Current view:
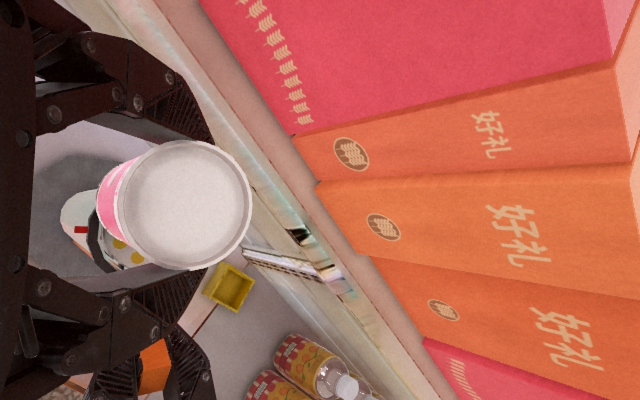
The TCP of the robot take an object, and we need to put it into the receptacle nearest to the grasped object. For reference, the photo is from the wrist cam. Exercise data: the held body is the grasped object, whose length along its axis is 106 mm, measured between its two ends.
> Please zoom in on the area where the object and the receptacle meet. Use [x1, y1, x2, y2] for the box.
[0, 60, 260, 320]
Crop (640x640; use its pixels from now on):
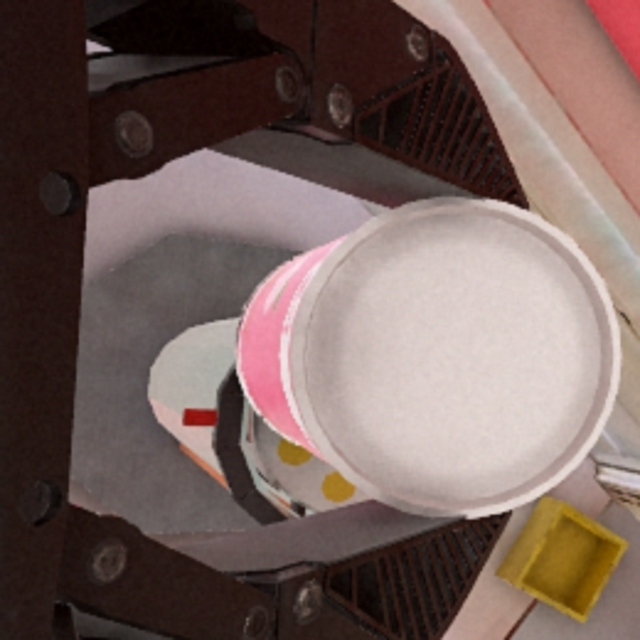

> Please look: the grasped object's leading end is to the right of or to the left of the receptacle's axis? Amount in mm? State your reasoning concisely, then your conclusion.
Leading end at [359, 349], receptacle at [372, 423]
Gap along the axis ≈ 3.4 mm
Pushed straight in, it lands at [356, 349]
Its miss has a component of 16.6 px to the left
Scale that way ≈ 3.69 px/mm
Offset = 16.6 / 3.69 = 4.5 mm
Final answer: left, 4.5 mm

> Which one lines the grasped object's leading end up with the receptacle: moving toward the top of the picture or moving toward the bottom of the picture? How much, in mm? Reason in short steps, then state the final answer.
Leading end at [359, 349], receptacle at [372, 423]
Gap along the axis ≈ 3.4 mm
Pushed straight in, it lands at [356, 349]
Its miss has a component of 74.4 px toward the top of the picture
Scale that way ≈ 3.43 px/mm
Offset = 74.4 / 3.43 = 21.7 mm
Final answer: down, 21.7 mm

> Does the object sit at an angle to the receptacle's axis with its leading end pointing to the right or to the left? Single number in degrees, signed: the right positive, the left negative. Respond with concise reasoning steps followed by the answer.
Leading end at [359, 349]
50 mm back along its center line: [402, 352]
If it were straight, that would be at [413, 351]
The difference has a component of 11.1 px to the left
At about 4.3 px/mm, that's 11.1 / 4.3 = 2.6 mm
Its rear end leans asin(2.6 / 50) = 3° that way, so its leading end points to the right
Final answer: 3
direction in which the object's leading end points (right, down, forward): [-0.60, -0.01, 0.80]
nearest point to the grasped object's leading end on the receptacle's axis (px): [376, 424]
